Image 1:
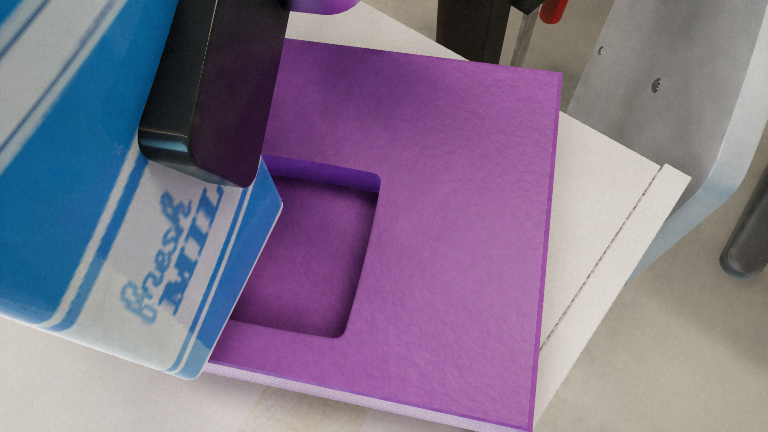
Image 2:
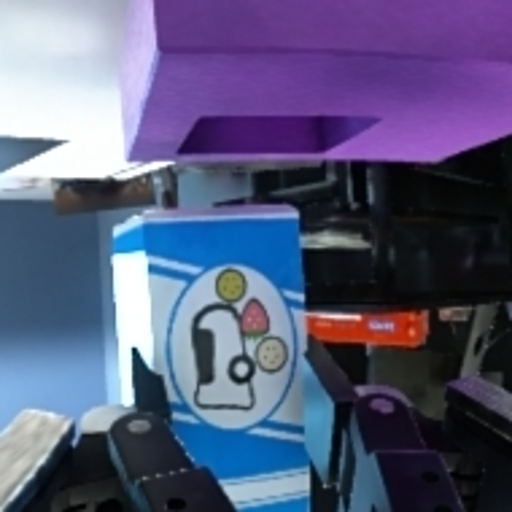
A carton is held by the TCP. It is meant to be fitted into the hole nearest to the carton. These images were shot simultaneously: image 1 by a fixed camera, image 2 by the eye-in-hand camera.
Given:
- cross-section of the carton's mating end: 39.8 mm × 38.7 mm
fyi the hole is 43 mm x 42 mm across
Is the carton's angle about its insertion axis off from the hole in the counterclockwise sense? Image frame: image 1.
No.
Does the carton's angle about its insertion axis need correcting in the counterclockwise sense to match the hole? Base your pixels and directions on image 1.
Yes.
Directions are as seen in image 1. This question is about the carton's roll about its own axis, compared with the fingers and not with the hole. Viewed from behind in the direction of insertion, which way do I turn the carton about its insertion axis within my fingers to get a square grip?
Anticlockwise
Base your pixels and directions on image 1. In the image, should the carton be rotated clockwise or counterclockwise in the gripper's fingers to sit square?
counterclockwise
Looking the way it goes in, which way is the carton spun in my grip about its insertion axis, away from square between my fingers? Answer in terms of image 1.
Clockwise
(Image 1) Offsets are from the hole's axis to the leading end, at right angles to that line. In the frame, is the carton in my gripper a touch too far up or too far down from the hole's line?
down
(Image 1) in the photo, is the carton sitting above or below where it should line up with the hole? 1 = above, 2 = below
2
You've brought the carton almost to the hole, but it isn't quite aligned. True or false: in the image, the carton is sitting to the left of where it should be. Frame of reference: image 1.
True
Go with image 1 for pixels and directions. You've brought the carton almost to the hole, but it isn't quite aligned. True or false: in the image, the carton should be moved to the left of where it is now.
False
